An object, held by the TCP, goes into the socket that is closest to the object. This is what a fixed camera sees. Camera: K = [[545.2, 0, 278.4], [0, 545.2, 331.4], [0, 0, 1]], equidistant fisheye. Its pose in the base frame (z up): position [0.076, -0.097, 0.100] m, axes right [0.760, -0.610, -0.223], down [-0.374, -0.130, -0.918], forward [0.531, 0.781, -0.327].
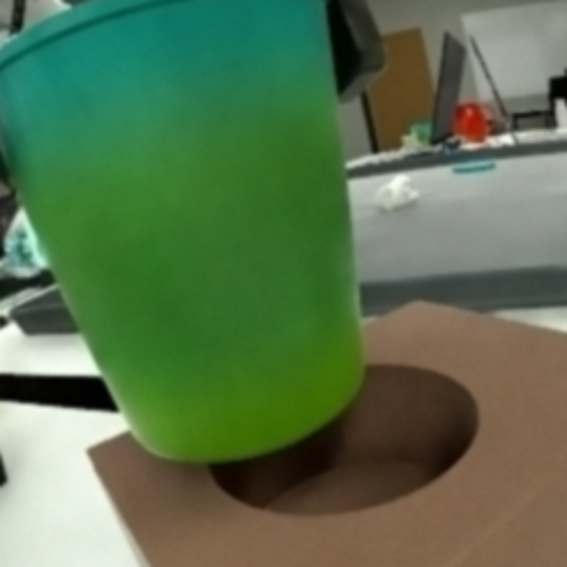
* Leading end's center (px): [246, 392]
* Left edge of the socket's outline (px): [207, 457]
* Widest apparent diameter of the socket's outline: 275 px
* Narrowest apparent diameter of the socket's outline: 142 px
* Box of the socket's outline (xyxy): [208, 364, 478, 515]
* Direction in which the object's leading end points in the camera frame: [0.22, 0.89, 0.39]
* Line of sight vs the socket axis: 59.9°
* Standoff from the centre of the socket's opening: 9.2 mm
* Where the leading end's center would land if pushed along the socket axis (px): [256, 428]
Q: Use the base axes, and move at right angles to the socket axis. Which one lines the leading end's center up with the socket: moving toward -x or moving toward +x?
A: +x
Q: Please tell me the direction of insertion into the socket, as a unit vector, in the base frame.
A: [0.00, 0.00, -1.00]
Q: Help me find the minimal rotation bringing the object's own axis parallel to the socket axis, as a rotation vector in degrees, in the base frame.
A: [-3, 2, 0]
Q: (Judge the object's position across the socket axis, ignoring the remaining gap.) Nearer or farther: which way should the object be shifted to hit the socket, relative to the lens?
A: Nearer
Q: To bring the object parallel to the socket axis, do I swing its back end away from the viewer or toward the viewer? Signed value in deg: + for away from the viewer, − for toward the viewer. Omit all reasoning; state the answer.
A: 3.8
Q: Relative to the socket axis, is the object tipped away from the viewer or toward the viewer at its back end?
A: Toward
